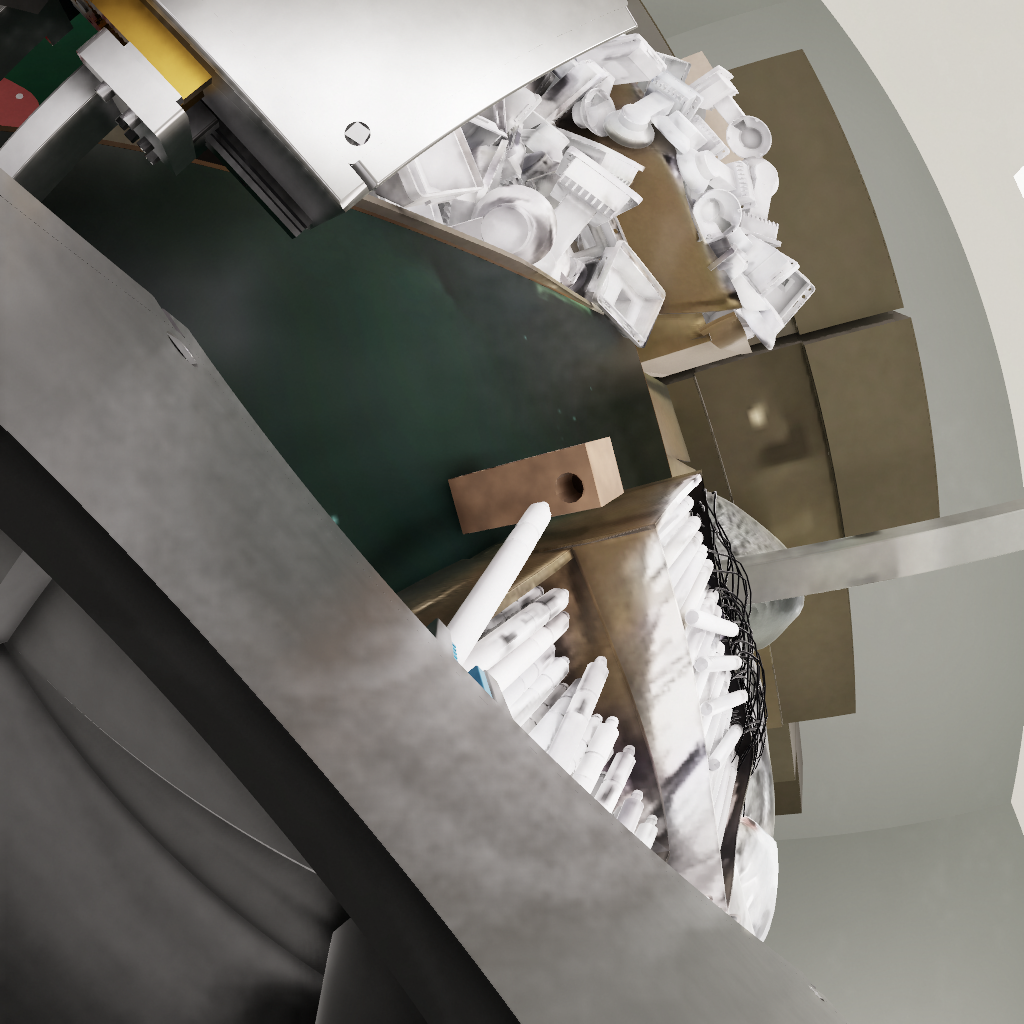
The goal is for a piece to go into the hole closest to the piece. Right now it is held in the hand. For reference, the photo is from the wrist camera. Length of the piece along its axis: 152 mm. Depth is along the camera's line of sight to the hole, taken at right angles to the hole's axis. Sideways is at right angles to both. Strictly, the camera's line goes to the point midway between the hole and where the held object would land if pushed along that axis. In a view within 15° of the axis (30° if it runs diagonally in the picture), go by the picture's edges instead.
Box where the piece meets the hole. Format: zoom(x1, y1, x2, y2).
zoom(500, 460, 630, 590)
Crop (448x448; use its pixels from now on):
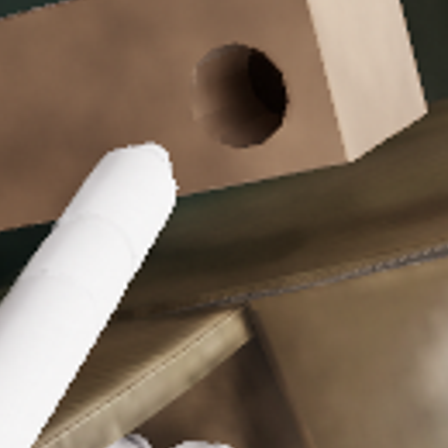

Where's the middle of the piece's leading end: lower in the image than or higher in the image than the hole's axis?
Lower

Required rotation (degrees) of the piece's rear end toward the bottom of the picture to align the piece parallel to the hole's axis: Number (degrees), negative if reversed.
-15

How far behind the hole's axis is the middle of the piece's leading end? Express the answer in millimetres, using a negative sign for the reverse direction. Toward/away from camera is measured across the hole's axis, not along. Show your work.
Leading end at x=151, y=160, hole at x=237, y=96
Gap along the axis ≈ 24.4 mm
Pushed straight in, it lands at x=218, y=127
Its miss has a component of 30.5 px away from the viewer
Scale that way ≈ 6.14 px/mm
Offset = 30.5 / 6.14 = 5.0 mm
Answer: +5.0
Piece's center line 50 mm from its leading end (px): x=33, y=345
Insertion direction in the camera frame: [0.46, -0.21, 0.86]
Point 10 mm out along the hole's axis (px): x=211, y=107
